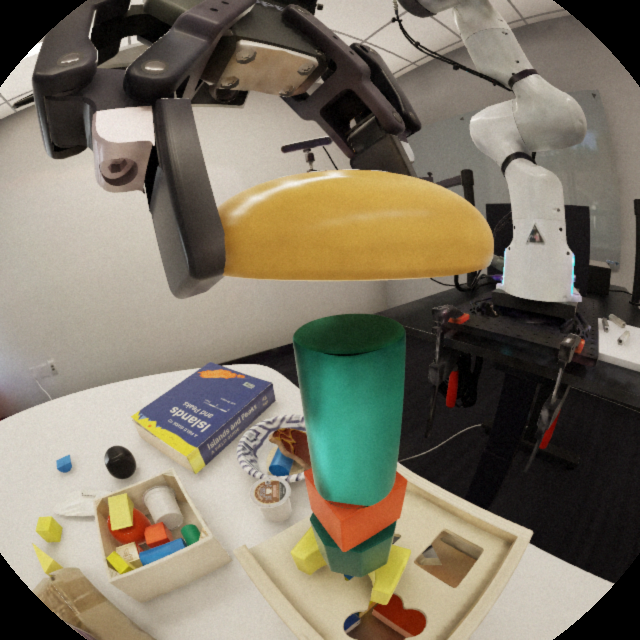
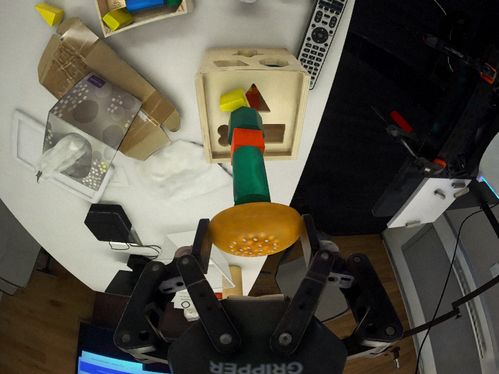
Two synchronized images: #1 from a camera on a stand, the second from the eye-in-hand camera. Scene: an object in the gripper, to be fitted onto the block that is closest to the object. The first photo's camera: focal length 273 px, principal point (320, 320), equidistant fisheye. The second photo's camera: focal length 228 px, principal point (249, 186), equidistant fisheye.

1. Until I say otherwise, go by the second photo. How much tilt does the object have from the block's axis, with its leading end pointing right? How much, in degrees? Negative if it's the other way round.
0
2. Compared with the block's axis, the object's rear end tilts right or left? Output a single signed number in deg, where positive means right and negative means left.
0
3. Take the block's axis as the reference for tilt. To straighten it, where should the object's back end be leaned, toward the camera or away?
It should be leaned toward the camera.
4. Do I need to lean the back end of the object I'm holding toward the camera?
Yes.
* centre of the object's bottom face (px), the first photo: (344, 252)
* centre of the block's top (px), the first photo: (349, 328)
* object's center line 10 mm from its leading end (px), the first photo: (343, 213)
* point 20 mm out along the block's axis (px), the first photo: (343, 253)
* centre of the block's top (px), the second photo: (252, 205)
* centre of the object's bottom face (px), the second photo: (255, 226)
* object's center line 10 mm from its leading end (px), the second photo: (256, 238)
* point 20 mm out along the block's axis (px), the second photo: (254, 226)
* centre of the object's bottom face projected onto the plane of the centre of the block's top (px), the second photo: (253, 205)
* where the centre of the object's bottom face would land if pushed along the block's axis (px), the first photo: (349, 327)
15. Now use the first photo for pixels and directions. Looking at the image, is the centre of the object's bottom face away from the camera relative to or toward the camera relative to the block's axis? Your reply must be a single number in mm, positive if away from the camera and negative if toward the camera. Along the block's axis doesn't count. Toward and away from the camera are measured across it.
0
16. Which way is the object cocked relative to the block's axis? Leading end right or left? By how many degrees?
left, 3°
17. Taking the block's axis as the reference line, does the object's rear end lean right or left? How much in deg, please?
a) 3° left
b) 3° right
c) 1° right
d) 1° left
b
